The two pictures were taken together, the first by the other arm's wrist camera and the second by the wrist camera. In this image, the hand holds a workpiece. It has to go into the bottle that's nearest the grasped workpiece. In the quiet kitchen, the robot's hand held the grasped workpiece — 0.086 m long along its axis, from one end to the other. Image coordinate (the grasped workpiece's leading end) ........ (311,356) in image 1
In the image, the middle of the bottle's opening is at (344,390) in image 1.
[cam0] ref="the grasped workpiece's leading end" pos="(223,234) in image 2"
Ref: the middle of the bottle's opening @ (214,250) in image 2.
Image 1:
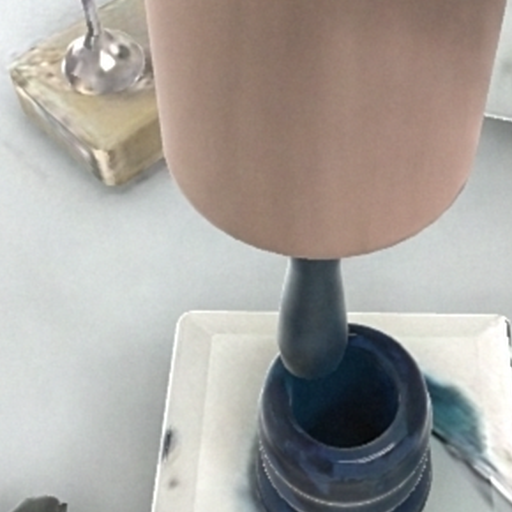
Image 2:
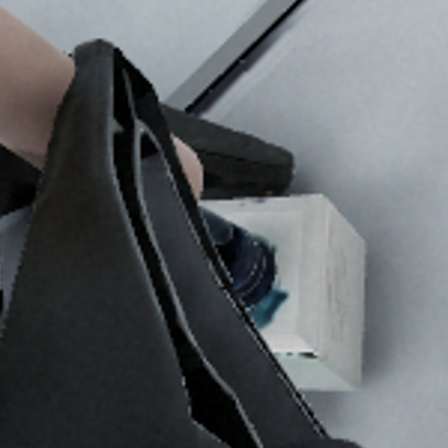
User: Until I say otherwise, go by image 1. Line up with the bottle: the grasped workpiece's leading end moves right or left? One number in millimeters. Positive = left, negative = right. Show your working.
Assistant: Leading end at (311,356), bottle at (344,390)
Gap along the axis ≈ 1.1 mm
Pushed straight in, it lands at (311,364)
Its miss has a component of 33.1 px left
Scale that way ≈ 14.48 px/mm
Offset = 33.1 / 14.48 = 2.3 mm
So: -2.3
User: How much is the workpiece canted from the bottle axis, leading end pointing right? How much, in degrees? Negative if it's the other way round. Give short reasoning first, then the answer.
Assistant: Leading end at (311,356)
30 mm back along its center line: (322,59)
If it were straight, that would be at (300,42)
The difference has a component of 22.5 px right
At about 21.57 px/mm, that's 22.5 / 21.57 = 1.0 mm
Its rear end leans asin(1.0 / 30) = 2° that way, so its leading end points left
So: -2
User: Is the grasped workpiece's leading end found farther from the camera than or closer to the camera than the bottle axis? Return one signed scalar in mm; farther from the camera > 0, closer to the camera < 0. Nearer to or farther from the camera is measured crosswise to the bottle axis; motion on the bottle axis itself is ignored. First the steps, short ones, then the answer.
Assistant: Image 1: leading end at (311,356), bottle at (344,390)
Image 2: leading end at (223,234), bottle at (214,250)
Let g be the gap along the axis, d the offset away from image 1's camera, and s the offset to the right in image 1
s ≈ -2.3 mm
In image 1 it looks 2.1 mm out along the axis: 0.45 g + 0.89 d + 0.03 s = 2.1
In image 2 it looks 0.5 mm out along the axis: 0.49 g - 0.67 d - 0.56 s = 0.5
Solving: g = 1.0 mm, d = 1.9 mm
So: 1.9
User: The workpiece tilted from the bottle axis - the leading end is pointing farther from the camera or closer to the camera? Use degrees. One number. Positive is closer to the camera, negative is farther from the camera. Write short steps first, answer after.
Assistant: If it were straight, the workpiece would be seen about 28° from end-on
It's seen about 26° from end-on
Its rear end leans 28 - 26 = 2° closer to the camera, so its leading end points farther from the camera
So: -2
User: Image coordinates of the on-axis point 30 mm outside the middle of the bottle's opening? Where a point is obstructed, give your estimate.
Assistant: (349,88)
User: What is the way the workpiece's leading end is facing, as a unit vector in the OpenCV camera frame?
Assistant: [-0.03, 0.66, 0.75]
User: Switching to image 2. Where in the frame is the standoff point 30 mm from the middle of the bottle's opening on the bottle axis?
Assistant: (139,187)
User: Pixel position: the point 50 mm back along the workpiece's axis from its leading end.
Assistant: (75,128)
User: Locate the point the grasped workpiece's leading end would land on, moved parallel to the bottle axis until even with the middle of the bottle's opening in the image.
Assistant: (226,236)
